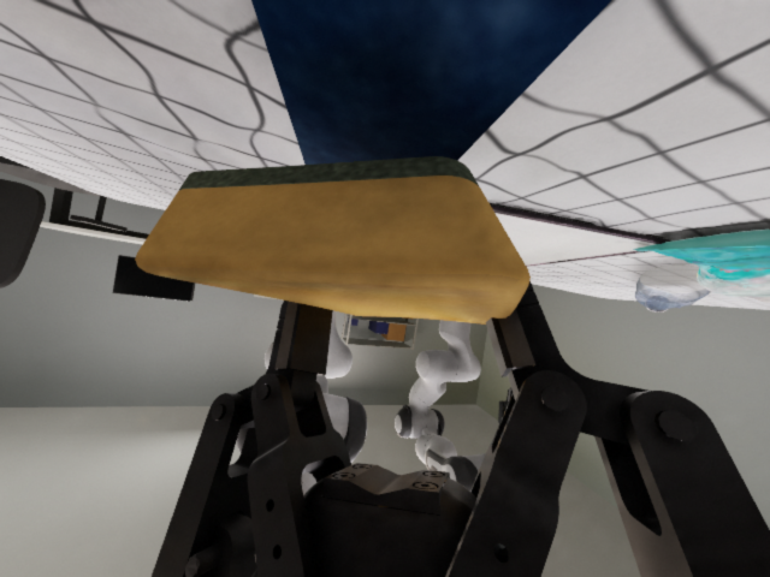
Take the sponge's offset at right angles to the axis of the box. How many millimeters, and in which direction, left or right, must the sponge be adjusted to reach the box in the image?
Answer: 7 mm, left

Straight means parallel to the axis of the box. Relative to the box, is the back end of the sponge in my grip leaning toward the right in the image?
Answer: Yes

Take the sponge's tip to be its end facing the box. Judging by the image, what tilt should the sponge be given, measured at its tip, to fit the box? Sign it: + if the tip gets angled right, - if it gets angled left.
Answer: 3°

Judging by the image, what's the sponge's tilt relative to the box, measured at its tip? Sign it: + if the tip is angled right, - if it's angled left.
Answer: -3°

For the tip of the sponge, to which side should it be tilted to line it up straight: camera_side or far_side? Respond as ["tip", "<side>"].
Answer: ["tip", "camera_side"]

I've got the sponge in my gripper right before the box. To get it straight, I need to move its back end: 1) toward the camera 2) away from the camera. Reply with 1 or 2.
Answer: 2

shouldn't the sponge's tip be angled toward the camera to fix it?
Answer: yes

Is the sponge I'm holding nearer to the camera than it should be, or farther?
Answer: It's farther than it should be.

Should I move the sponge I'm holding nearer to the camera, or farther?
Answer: I should move it nearer.
